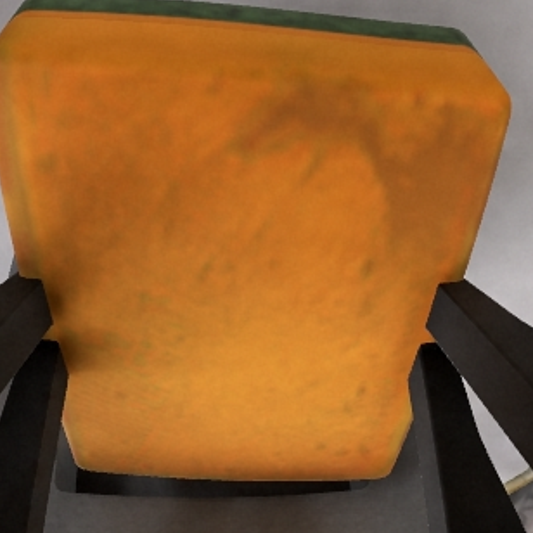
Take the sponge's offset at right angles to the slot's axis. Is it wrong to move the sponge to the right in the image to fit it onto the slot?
Yes

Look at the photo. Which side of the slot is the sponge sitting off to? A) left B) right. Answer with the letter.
B

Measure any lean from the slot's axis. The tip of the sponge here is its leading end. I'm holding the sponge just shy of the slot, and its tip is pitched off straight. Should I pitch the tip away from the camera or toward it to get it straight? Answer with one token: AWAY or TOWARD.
AWAY

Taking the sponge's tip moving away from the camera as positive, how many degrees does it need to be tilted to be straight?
6.1°

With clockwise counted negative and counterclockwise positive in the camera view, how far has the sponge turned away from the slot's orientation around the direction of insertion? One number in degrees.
-2.4°
